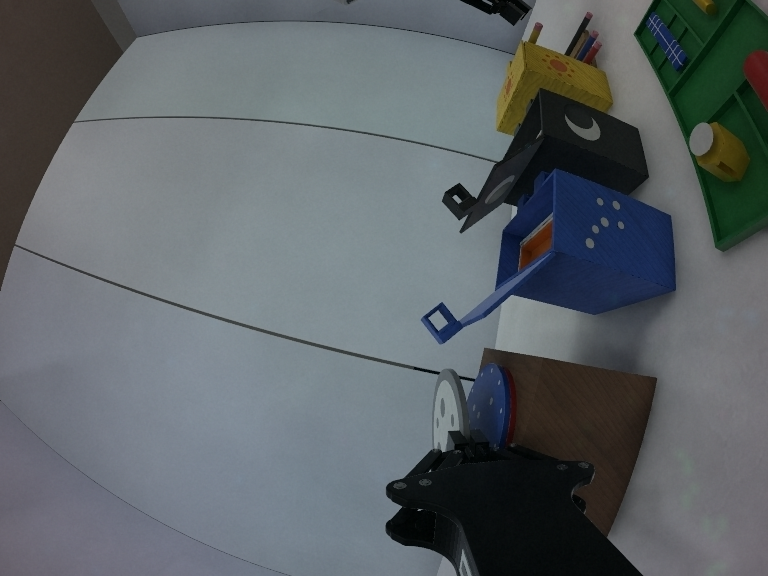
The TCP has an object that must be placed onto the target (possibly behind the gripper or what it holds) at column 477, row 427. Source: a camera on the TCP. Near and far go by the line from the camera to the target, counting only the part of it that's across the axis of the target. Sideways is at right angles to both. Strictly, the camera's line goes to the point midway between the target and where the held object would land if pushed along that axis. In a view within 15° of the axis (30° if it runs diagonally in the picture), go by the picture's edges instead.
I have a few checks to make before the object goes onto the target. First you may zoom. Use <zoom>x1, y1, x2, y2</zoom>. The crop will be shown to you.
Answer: <zoom>300, 286, 590, 576</zoom>
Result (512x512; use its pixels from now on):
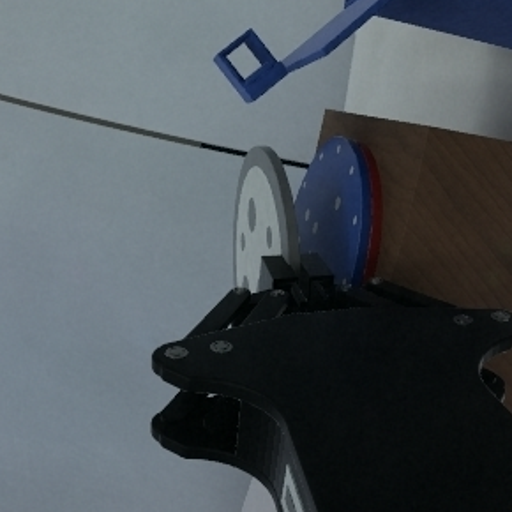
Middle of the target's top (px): [313, 249]
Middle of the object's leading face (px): [265, 262]
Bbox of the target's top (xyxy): [276, 137, 360, 365]
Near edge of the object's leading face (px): [300, 270]
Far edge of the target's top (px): [283, 246]
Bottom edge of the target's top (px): [289, 362]
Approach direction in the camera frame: [0.97, 0.22, -0.04]
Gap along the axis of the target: 18.0 mm
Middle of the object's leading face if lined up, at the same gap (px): [269, 242]
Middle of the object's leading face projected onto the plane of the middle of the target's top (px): [309, 269]

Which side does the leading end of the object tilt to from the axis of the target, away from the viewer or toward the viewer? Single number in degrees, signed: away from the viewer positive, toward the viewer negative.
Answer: 0.6

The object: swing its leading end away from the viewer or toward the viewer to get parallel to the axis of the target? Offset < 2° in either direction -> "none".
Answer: none
